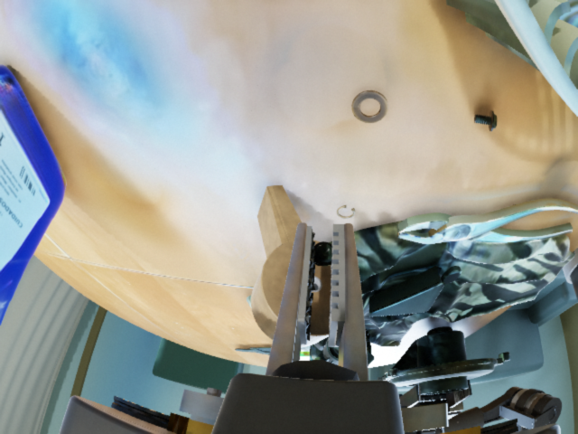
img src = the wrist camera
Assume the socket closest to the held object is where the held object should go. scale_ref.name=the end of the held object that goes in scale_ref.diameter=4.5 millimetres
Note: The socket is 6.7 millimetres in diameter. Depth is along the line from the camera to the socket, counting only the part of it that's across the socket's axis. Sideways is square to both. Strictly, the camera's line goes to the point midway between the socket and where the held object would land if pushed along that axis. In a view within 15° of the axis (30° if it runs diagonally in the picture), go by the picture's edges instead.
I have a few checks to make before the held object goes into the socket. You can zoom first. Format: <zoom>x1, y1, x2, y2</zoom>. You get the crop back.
<zoom>250, 230, 350, 330</zoom>
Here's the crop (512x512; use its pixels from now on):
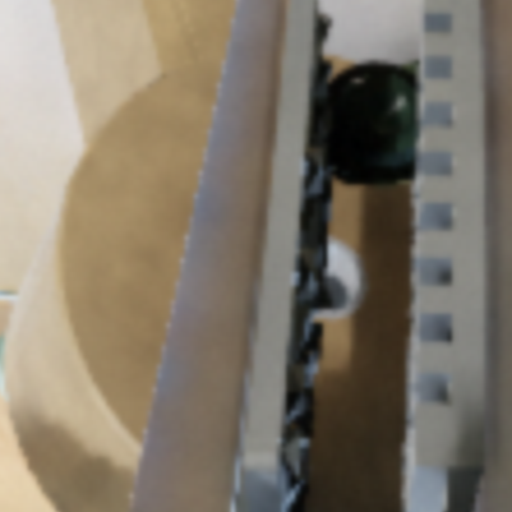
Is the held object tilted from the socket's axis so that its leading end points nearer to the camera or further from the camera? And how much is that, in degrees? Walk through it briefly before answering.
If it were straight, the held object would be seen about 35° from end-on
It's seen about 24° from end-on
Its rear end leans 35 - 24 = 11° nearer to the camera, so its leading end points further from the camera
=> 11° further
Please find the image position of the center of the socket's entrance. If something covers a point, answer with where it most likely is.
[324, 276]
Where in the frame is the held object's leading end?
[352, 160]
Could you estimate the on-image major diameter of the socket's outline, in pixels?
74
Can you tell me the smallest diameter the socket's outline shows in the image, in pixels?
63
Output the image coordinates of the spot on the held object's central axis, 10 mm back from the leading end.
[383, 118]
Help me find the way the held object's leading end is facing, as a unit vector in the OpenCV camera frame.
[-0.14, 0.46, 0.87]
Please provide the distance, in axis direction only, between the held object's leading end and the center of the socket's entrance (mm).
16.9
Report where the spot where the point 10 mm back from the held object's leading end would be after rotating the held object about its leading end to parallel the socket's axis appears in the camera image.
[399, 101]
